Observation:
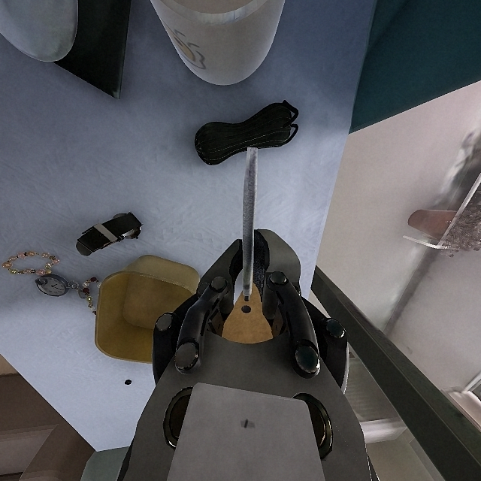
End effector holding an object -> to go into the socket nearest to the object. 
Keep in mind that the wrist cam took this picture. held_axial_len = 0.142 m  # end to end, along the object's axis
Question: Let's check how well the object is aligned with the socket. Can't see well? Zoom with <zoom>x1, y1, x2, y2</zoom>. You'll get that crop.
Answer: <zoom>190, 250, 290, 350</zoom>
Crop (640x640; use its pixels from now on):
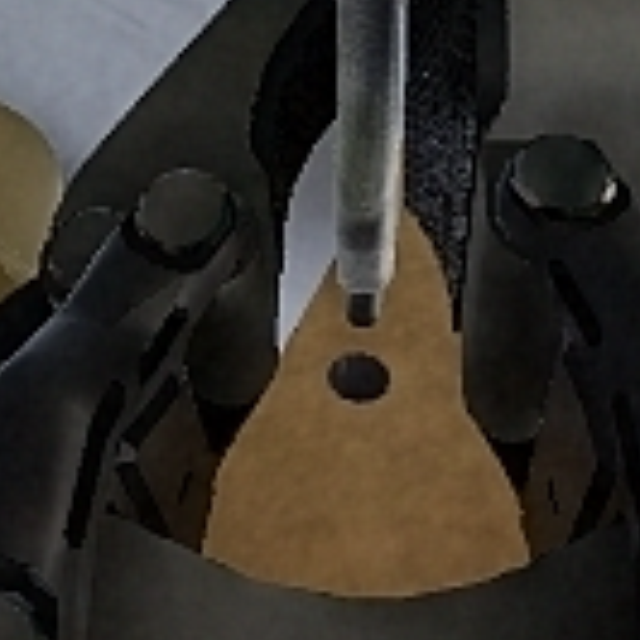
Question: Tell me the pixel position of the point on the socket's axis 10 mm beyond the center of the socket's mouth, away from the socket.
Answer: (362, 332)
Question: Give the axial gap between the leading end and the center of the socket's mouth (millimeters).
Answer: 11 mm
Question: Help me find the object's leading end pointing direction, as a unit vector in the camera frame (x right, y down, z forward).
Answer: [0.00, 0.85, 0.52]
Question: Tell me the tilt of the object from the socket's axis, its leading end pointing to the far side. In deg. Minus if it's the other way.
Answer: +9
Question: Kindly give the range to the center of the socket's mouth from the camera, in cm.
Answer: 18.5 cm
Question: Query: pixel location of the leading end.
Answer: (362, 313)
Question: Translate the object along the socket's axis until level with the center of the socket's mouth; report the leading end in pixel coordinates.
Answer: (359, 360)
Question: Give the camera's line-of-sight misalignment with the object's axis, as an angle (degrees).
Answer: 38 deg
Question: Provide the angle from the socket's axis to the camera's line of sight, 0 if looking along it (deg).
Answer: 44 deg
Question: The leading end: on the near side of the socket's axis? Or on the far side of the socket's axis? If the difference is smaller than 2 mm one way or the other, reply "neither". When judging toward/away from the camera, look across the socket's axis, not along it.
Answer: Far side
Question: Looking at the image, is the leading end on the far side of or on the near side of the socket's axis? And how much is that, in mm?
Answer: Far side, 4 mm
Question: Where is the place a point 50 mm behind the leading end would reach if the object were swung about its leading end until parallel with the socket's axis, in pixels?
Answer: (381, 57)
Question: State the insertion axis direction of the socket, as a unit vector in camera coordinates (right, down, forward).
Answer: [-0.04, 0.92, 0.38]
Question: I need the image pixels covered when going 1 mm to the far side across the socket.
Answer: 4.6
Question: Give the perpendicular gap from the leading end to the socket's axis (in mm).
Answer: 4 mm
